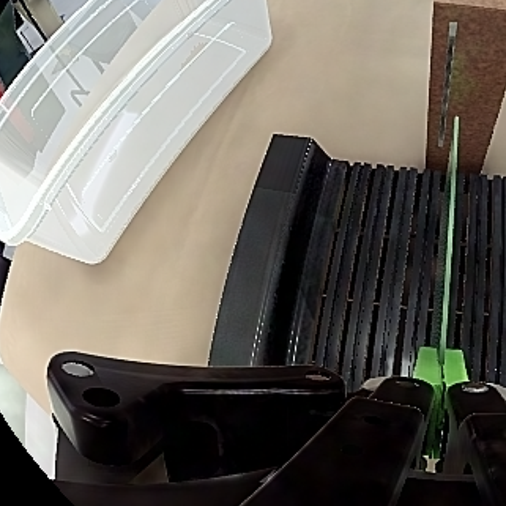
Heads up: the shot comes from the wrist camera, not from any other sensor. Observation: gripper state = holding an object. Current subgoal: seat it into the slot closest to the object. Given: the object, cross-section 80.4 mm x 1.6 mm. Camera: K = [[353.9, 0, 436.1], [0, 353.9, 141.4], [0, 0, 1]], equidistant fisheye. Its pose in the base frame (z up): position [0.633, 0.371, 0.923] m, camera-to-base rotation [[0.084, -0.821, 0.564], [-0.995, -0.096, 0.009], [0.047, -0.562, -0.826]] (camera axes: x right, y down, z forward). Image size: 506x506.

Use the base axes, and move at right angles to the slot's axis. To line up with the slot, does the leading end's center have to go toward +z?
yes
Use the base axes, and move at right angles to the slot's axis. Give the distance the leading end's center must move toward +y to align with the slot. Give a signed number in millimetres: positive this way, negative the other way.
5
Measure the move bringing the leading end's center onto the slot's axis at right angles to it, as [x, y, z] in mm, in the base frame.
[0.0, 5.2, 22.1]
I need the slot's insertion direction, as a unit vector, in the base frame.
[1.00, 0.00, 0.00]
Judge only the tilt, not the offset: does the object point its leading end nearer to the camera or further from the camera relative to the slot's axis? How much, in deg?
further, 9 deg
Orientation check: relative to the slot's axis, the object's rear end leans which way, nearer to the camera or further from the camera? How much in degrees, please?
nearer, 9 deg
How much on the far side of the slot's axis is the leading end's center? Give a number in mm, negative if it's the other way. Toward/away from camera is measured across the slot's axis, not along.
22
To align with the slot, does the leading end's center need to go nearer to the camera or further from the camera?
nearer
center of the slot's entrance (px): (445, 96)
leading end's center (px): (448, 172)
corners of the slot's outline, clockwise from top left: (449, 35), (455, 36), (443, 140), (439, 139)
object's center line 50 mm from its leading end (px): (442, 260)
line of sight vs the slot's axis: 48 deg
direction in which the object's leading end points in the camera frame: [0.07, -0.72, 0.69]
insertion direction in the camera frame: [0.08, -0.82, 0.56]
